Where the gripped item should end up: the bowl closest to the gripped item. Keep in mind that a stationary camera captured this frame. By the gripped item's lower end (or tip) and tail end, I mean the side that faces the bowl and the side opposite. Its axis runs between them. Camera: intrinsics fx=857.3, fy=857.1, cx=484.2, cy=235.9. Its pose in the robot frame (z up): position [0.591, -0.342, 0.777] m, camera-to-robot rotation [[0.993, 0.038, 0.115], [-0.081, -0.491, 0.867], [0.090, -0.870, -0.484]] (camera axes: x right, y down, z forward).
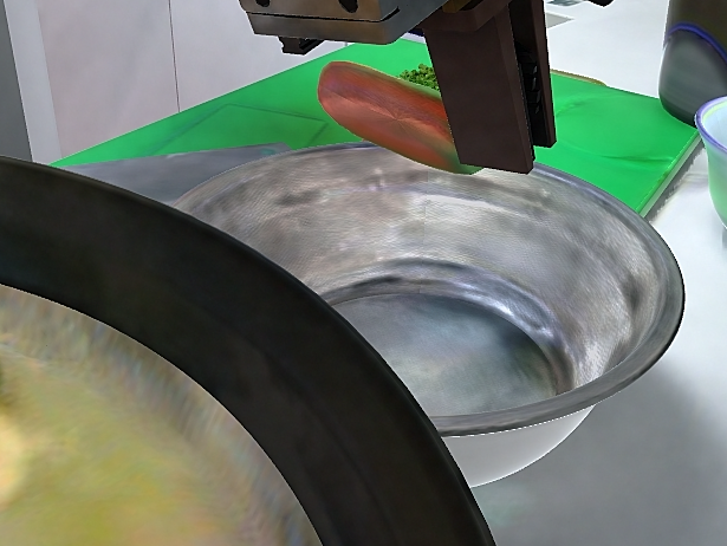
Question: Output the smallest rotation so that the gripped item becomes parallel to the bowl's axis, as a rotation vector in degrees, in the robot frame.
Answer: [-1, -6, 0]
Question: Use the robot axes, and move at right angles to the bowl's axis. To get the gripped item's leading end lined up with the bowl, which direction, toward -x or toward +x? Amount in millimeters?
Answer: 8.8 mm +x
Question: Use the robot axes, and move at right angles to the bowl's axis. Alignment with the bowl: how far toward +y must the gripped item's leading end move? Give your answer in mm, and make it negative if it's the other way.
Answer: 11.7
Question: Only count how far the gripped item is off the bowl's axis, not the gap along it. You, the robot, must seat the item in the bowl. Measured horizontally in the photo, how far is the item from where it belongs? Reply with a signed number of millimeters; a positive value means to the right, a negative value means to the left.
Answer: -8.5 mm
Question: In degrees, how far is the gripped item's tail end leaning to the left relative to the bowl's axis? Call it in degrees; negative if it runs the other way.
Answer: -6
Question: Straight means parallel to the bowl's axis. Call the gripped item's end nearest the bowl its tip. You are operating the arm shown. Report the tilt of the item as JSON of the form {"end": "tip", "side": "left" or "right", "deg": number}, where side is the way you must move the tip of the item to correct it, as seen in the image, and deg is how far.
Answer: {"end": "tip", "side": "right", "deg": 6}
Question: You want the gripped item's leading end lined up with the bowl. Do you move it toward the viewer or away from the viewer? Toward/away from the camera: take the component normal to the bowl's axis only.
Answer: Away
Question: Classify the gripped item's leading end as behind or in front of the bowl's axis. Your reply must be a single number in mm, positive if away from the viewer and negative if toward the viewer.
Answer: -12.0
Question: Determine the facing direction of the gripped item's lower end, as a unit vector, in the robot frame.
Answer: [-0.11, 0.02, -0.99]
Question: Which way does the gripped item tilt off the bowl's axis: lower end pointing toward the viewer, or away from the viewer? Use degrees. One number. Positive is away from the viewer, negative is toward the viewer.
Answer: 1
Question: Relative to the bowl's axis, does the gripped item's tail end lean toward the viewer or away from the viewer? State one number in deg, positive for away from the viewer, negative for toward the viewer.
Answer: -1
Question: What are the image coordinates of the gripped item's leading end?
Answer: (398, 153)
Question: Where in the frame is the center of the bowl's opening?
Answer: (415, 249)
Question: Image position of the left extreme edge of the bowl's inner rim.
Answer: (162, 237)
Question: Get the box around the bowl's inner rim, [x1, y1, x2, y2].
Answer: [154, 150, 660, 413]
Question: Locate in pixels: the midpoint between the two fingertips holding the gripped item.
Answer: (507, 150)
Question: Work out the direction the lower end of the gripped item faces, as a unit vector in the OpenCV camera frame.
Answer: [-0.20, 0.85, 0.49]
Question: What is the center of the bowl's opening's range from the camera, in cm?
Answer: 35.1 cm
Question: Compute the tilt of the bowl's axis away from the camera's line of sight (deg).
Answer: 60
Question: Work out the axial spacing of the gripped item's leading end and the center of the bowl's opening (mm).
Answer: 47.7
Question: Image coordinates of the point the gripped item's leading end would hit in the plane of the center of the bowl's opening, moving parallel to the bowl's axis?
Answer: (393, 263)
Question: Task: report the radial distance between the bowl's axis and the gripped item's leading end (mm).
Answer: 14.7
